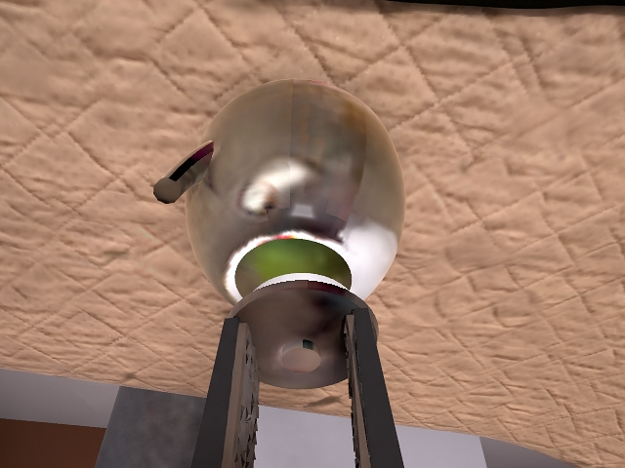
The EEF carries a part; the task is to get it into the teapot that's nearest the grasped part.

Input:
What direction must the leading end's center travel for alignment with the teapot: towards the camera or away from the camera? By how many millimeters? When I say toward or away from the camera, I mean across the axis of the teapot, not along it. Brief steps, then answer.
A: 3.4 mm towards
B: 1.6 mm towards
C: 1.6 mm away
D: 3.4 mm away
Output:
Leading end at (301, 315), teapot at (293, 281)
Gap along the axis ≈ 17.4 mm
Pushed straight in, it lands at (302, 274)
Its miss has a component of 7.0 px towards the camera
Scale that way ≈ 2.05 px/mm
Offset = 7.0 / 2.05 = 3.4 mm
Answer: D

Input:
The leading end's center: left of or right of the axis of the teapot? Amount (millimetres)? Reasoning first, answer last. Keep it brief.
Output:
Leading end at (301, 315), teapot at (293, 281)
Gap along the axis ≈ 17.4 mm
Pushed straight in, it lands at (302, 274)
Its miss has a component of 8.5 px right
Scale that way ≈ 2.98 px/mm
Offset = 8.5 / 2.98 = 2.9 mm
Answer: right, 2.9 mm

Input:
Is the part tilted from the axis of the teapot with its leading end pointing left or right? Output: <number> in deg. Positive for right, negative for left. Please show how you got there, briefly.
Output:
Leading end at (301, 315)
10 mm back along its center line: (301, 340)
If it were straight, that would be at (300, 341)
The difference has a component of 0.6 px right
At about 3.4 px/mm, that's 0.6 / 3.4 = 0.2 mm
Its back end leans asin(0.2 / 10) = 1° that way, so its leading end points left
Answer: -1

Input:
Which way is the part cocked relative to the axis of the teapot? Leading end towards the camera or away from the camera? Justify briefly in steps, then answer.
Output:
If it were straight, the part would be seen about 51° from end-on
It's seen about 47° from end-on
Its back end leans 51 - 47 = 4° towards the camera, so its leading end points away from the camera
Answer: away

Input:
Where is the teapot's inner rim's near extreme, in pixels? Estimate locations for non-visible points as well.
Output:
(294, 237)

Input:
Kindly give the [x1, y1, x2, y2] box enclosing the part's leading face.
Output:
[244, 273, 358, 351]

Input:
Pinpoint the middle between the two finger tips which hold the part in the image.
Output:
(300, 346)

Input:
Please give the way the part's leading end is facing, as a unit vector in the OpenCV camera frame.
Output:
[-0.02, -0.61, 0.79]

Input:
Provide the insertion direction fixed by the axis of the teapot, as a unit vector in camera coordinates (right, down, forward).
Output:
[0.00, -0.67, 0.75]

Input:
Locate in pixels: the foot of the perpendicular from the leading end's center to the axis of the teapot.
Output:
(291, 322)
